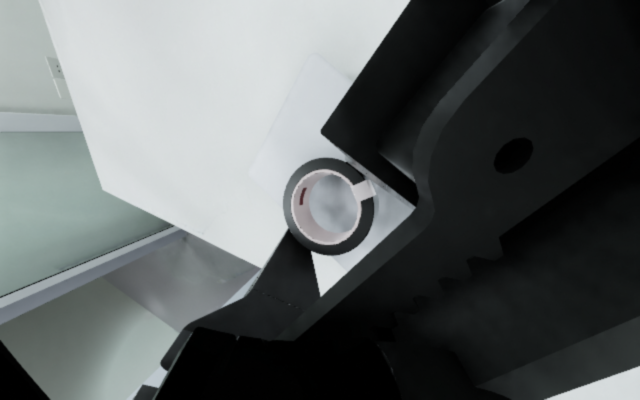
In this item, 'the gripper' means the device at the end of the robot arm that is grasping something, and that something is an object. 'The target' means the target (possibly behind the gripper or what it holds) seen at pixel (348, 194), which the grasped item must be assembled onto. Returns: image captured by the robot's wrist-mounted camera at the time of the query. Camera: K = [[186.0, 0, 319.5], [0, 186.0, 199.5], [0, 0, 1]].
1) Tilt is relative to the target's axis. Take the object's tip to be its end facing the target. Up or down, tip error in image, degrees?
Down 13°
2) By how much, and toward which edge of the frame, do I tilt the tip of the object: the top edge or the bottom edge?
13° toward the top edge
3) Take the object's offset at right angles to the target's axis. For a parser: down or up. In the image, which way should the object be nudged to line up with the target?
up
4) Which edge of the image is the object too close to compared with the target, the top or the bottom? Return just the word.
bottom
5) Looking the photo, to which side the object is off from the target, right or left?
Left
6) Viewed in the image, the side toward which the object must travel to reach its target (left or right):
Right
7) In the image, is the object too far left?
Yes
